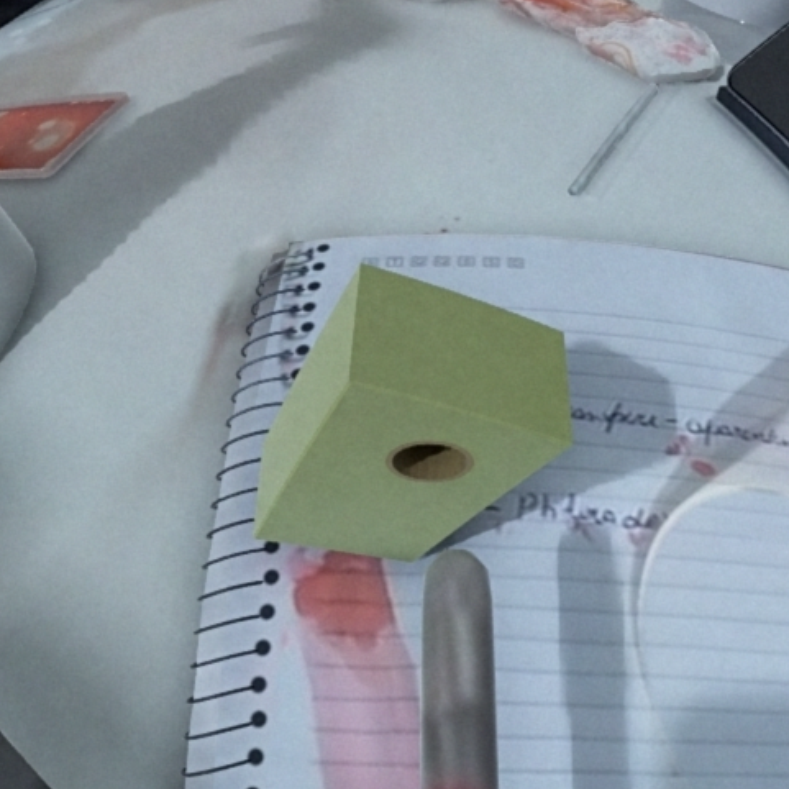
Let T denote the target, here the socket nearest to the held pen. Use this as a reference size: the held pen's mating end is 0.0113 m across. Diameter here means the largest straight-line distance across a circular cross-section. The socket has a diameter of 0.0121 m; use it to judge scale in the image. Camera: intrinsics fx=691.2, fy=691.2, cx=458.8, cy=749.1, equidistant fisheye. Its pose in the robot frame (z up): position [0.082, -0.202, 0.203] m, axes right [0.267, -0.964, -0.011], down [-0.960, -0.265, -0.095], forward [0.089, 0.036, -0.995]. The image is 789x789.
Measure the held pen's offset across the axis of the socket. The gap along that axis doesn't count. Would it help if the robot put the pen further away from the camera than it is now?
No
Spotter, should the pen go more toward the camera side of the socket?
Yes
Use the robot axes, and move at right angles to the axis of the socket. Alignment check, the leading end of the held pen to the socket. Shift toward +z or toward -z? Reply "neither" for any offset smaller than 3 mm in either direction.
+z
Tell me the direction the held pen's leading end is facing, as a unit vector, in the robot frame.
[0.96, 0.28, -0.04]
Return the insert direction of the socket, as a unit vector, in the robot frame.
[0.96, 0.27, 0.00]
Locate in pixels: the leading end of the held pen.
(456, 553)
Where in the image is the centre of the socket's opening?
(429, 462)
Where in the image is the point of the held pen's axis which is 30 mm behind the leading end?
(459, 737)
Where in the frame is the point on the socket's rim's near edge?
(429, 443)
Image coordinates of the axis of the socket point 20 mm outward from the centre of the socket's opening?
(427, 577)
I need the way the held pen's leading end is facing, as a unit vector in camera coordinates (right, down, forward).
[-0.01, -0.99, 0.13]
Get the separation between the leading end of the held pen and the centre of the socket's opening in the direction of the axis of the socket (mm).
13.9 mm
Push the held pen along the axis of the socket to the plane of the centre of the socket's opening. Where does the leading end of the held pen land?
(456, 477)
